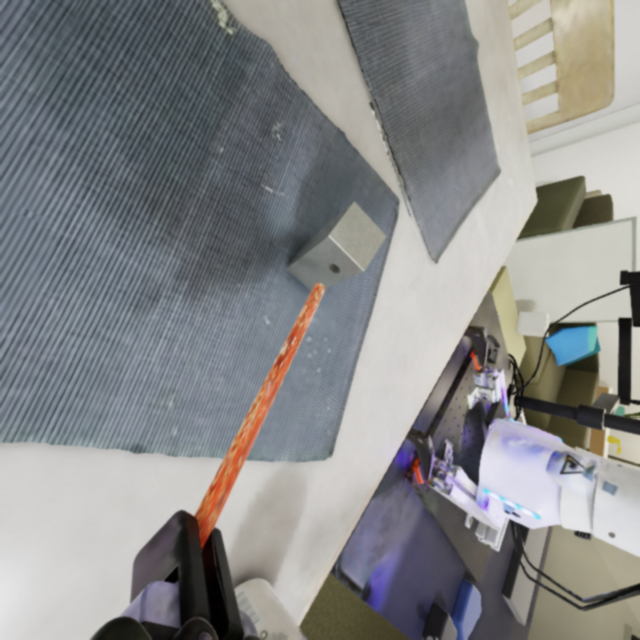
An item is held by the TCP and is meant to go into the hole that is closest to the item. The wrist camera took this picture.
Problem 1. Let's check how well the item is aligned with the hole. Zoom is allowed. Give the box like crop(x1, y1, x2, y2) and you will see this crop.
crop(260, 230, 360, 330)
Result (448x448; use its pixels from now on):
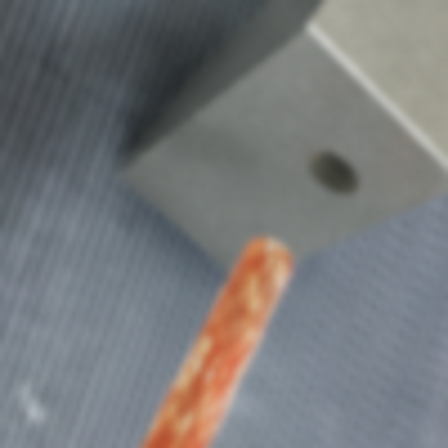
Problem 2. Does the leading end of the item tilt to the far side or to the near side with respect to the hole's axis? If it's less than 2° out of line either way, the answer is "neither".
Far side
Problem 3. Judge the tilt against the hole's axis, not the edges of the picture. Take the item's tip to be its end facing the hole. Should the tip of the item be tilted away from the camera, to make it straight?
No
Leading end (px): [269, 258]
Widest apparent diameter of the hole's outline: 60 px
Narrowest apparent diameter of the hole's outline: 32 px
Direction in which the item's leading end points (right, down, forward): [0.28, -0.65, 0.70]
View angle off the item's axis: 39°
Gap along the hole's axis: 22.6 mm
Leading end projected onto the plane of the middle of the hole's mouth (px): [336, 162]
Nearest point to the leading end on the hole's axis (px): [266, 267]
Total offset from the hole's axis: 3.2 mm
